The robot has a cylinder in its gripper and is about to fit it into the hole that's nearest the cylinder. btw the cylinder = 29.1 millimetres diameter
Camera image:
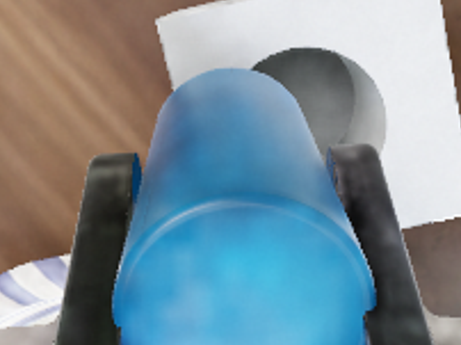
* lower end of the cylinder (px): (230,139)
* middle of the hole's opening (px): (304,127)
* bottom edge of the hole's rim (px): (302,206)
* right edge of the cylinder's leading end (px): (306,139)
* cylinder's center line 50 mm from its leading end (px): (240,271)
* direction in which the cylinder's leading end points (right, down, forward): [0.01, -0.31, 0.95]
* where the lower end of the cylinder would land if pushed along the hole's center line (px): (230,134)
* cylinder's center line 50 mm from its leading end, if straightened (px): (235,227)
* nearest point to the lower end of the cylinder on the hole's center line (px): (308,133)

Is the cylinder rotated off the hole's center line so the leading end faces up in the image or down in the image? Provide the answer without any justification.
up

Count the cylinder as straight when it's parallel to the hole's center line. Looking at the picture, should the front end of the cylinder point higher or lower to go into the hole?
lower

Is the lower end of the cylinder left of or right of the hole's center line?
left

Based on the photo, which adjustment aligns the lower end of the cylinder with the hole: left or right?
right

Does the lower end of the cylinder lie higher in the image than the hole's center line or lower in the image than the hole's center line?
lower

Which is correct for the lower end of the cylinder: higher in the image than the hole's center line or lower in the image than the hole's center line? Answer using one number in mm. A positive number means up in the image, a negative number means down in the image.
-1.3
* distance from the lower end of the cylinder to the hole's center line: 14.9 mm
